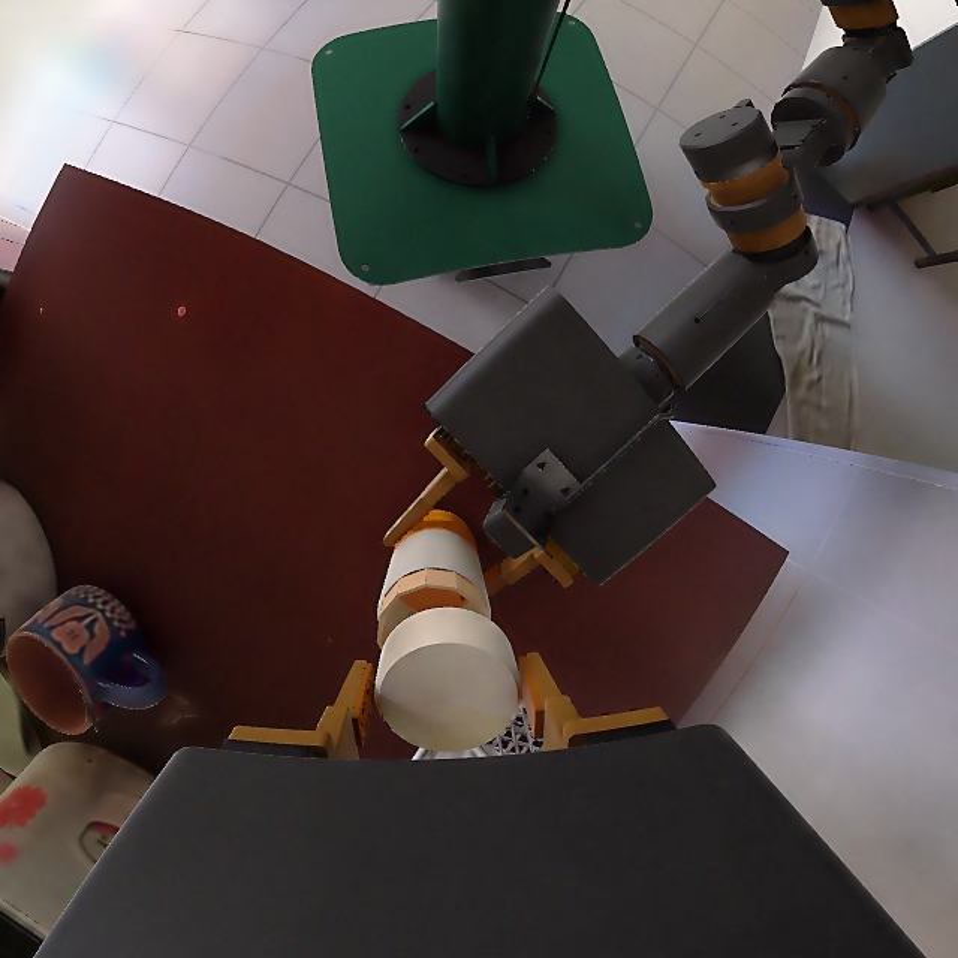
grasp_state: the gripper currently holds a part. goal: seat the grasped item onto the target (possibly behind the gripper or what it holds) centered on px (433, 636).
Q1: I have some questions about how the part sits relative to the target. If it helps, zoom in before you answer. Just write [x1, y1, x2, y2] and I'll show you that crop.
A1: [310, 490, 560, 740]
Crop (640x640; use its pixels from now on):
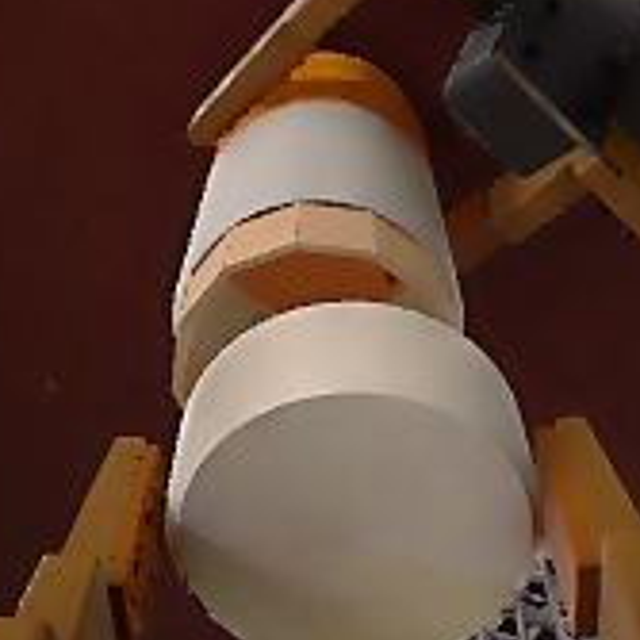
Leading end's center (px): (352, 454)
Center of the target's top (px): (317, 375)
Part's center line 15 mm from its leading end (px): (354, 510)
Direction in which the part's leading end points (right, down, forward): [-0.07, -0.18, 0.98]
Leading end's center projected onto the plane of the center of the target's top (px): (350, 393)
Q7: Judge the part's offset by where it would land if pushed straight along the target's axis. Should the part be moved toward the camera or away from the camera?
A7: toward the camera
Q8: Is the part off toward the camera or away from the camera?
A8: away from the camera
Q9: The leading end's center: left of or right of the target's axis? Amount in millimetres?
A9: 5.4 mm right
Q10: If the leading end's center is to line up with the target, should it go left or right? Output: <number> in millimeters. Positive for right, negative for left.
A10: -5.4
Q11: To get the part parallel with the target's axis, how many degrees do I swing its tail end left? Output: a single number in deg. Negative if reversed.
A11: 0
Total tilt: 1°
